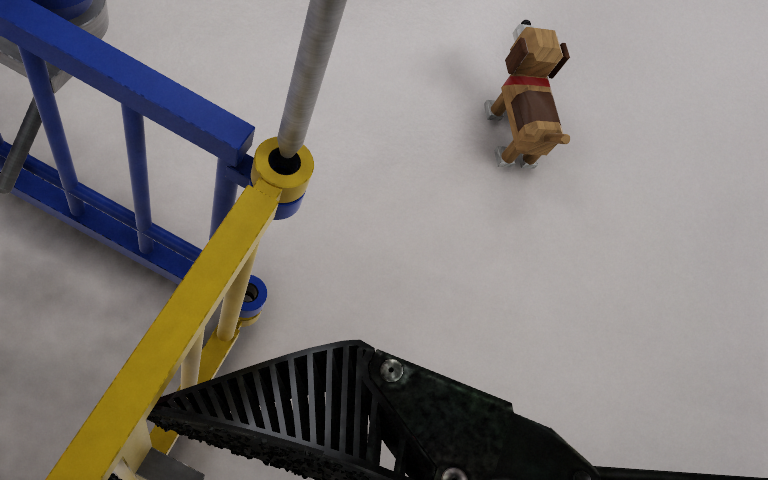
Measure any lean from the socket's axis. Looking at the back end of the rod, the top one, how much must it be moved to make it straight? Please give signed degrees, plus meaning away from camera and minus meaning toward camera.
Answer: -2°

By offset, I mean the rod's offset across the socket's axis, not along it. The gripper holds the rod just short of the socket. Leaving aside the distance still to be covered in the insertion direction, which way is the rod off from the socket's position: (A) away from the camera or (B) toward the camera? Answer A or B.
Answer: A

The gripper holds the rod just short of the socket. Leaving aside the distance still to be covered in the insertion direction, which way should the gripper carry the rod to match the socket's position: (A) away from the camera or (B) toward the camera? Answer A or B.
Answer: B

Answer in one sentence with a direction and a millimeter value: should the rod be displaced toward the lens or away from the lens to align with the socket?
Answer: It should be displaced 2 mm toward the lens.
